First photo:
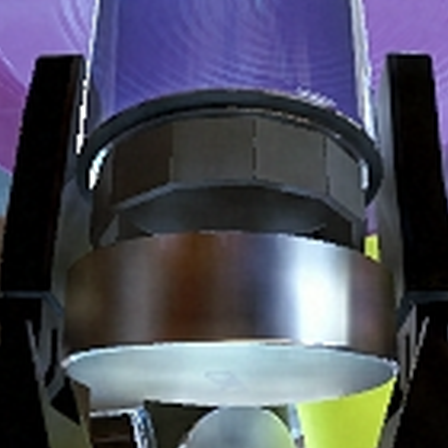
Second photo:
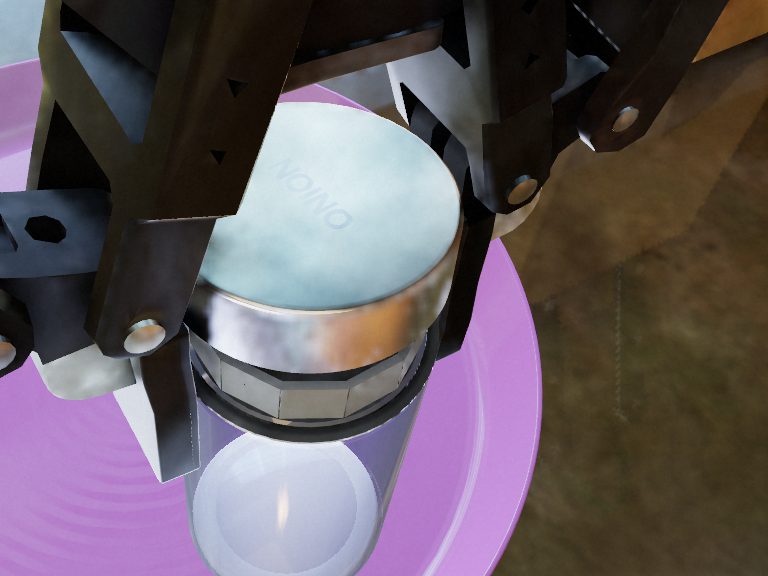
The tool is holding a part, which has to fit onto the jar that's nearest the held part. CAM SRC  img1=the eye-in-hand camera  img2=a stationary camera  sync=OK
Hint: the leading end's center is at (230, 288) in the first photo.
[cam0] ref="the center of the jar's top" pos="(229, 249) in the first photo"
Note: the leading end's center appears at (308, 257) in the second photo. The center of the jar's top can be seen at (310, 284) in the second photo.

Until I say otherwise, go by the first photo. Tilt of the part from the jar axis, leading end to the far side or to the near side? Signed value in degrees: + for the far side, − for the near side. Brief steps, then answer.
If it were straight, the part would be seen about 66° from end-on
It's seen about 73° from end-on
Its back end leans 73 - 66 = 7° to the far side, so its leading end points to the near side
Final answer: -7

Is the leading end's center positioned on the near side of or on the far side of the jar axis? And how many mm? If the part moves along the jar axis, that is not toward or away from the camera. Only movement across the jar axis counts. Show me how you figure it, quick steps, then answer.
The first photo: leading end at (230, 288), jar at (229, 249)
The second photo: leading end at (308, 257), jar at (310, 284)
Let g be the gap along the axis, d the offset away from the first photo's camera, and s the offset to the right in the first photo
s ≈ 0.0 mm
In the first photo it looks 5.1 mm out along the axis: 0.9 g + 0.44 d = 5.1
In the second photo it looks -0.8 mm across the axis (right is positive): -0.52 d - 0.86 s = -0.8
Solving: g = 4.9 mm, d = 1.5 mm
Final answer: 1.5 mm to the far side

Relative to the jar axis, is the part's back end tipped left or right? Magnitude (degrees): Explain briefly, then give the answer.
Leading end at (230, 288)
10 mm back along its center line: (230, 361)
If it were straight, that would be at (231, 359)
The difference has a component of 1.9 px left
At about 7.78 px/mm, that's 1.9 / 7.78 = 0.2 mm
Its back end leans asin(0.2 / 10) = 1° that way, so its leading end points right
Final answer: 1 deg left
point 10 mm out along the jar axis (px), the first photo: (231, 319)
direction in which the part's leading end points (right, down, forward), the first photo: [-0.03, -0.89, 0.46]
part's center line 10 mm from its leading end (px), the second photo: (310, 209)
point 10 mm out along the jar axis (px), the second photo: (315, 244)
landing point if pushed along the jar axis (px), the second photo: (306, 276)
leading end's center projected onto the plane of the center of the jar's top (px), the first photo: (230, 255)

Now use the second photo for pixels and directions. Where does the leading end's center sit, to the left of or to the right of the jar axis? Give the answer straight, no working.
left

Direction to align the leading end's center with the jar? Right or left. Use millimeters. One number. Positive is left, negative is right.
-0.8
